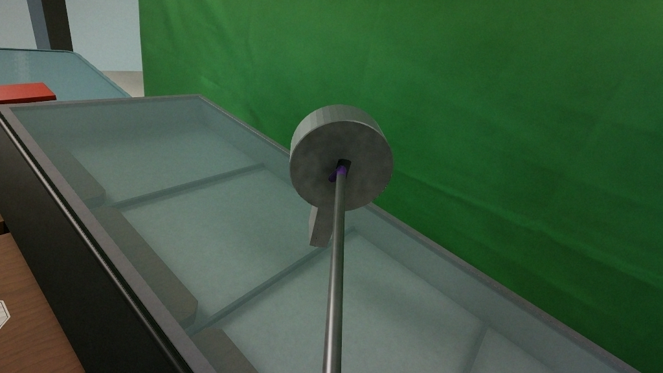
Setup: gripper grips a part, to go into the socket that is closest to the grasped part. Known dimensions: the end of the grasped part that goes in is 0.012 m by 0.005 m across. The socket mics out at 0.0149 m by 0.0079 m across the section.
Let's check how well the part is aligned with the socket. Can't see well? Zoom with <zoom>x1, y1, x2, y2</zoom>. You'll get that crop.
<zoom>300, 120, 400, 220</zoom>
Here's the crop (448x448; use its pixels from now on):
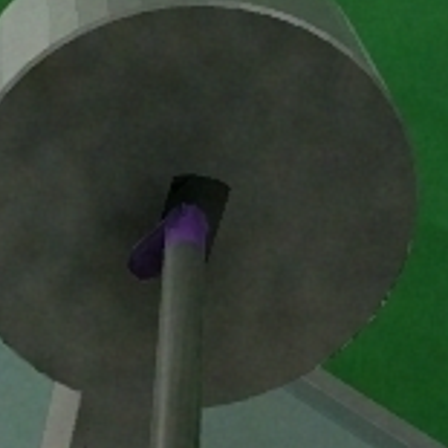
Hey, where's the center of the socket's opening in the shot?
[188, 225]
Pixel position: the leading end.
[167, 234]
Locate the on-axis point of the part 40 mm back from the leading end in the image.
[155, 413]
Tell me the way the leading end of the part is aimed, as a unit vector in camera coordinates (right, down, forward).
[0.05, -0.52, 0.85]
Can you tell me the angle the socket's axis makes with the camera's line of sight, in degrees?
30.0°
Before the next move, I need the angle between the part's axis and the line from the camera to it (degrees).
28.8°
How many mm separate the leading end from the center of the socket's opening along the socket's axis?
2.2 mm
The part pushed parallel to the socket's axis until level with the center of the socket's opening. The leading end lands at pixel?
[166, 226]
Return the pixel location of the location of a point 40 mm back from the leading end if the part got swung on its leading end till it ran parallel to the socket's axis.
[203, 418]
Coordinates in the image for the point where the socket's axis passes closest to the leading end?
[190, 233]
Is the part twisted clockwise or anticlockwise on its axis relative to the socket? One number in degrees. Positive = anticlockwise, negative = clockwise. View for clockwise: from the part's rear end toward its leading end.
-29.0
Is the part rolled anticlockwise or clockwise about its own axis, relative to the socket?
clockwise
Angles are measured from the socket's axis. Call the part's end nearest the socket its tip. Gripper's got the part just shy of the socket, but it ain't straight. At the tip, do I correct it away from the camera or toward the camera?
Toward
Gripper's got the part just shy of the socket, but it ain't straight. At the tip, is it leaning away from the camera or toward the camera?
Away
